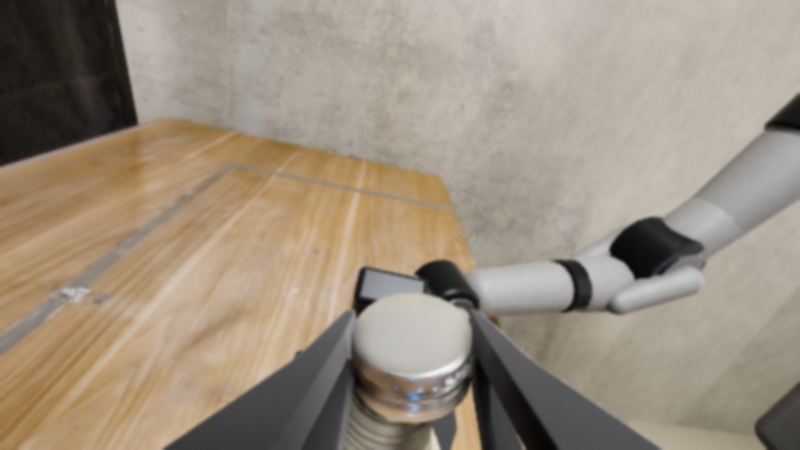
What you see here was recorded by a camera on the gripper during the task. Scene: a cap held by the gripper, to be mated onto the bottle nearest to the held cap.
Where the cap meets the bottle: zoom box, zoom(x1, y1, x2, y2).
zoom(310, 250, 510, 450)
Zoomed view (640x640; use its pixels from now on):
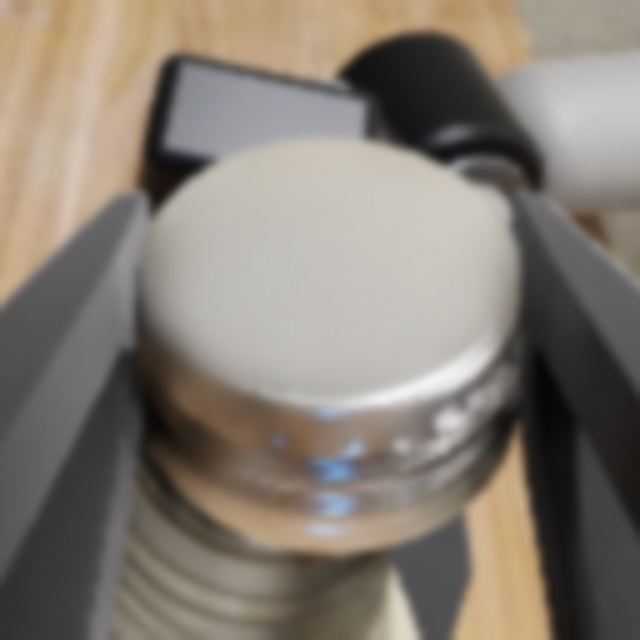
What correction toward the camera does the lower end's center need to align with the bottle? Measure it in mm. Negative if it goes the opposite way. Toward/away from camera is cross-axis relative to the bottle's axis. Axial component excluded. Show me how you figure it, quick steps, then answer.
Lower end at (328, 376), bottle at (270, 405)
Gap along the axis ≈ 10.2 mm
Pushed straight on, it lands at (305, 442)
Its miss has a component of 20.9 px toward the camera
Scale that way ≈ 7.6 px/mm
Offset = 20.9 / 7.6 = 2.8 mm
Final answer: -2.8
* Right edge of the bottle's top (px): (415, 464)
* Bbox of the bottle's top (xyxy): [119, 290, 415, 551]
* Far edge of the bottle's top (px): (308, 301)
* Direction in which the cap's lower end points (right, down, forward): [0.01, 0.90, 0.43]
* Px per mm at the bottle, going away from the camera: 7.4
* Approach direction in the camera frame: [-0.23, 0.87, 0.44]
